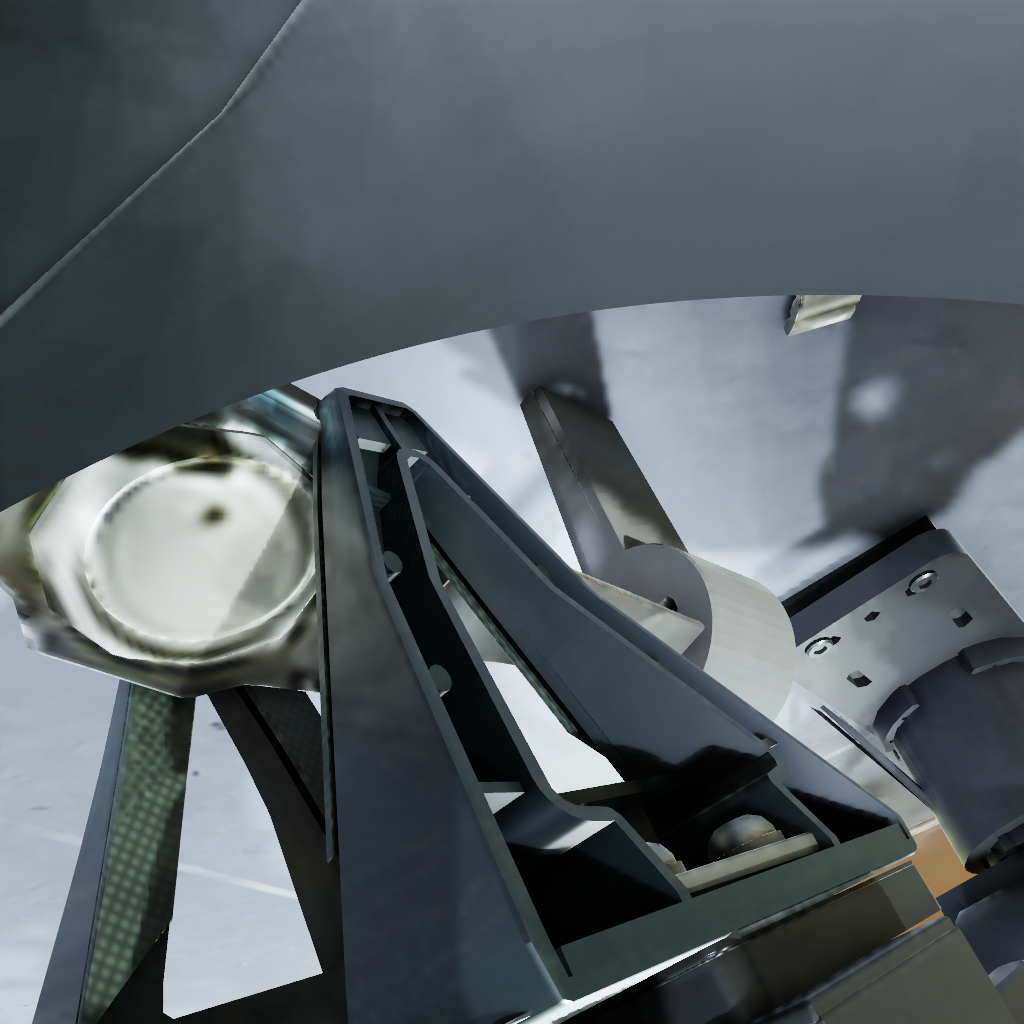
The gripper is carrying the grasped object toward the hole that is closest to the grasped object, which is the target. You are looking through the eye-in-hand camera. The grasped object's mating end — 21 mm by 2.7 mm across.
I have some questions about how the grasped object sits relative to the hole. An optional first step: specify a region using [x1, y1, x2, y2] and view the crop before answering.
[570, 490, 850, 770]
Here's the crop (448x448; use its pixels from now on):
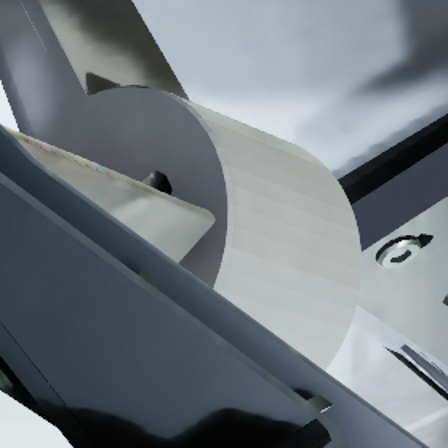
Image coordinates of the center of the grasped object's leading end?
[159, 278]
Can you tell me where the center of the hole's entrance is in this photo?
[104, 233]
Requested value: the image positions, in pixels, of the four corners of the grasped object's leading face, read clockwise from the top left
[208, 208], [217, 220], [111, 346], [102, 333]
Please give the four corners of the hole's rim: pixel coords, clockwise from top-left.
[38, 272], [161, 164], [174, 191], [49, 299]
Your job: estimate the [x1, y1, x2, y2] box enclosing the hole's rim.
[38, 164, 174, 299]
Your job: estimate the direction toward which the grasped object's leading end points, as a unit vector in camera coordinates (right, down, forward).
[0.73, 0.30, 0.62]
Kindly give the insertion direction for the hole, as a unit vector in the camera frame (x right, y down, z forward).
[0.73, 0.28, 0.62]
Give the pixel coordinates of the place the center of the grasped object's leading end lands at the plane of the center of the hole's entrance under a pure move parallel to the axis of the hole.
[163, 279]
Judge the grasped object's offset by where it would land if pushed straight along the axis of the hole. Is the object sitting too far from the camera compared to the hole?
No
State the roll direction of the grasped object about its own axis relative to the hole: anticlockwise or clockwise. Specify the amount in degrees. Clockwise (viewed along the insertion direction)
Anticlockwise, 12 degrees
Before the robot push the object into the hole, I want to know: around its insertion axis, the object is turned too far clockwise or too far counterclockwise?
Too far counterclockwise
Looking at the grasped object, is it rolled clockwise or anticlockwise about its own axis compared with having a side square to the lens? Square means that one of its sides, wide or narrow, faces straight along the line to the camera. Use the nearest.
Clockwise
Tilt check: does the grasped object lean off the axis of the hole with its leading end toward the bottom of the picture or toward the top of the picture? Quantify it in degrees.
Down, 1 degree
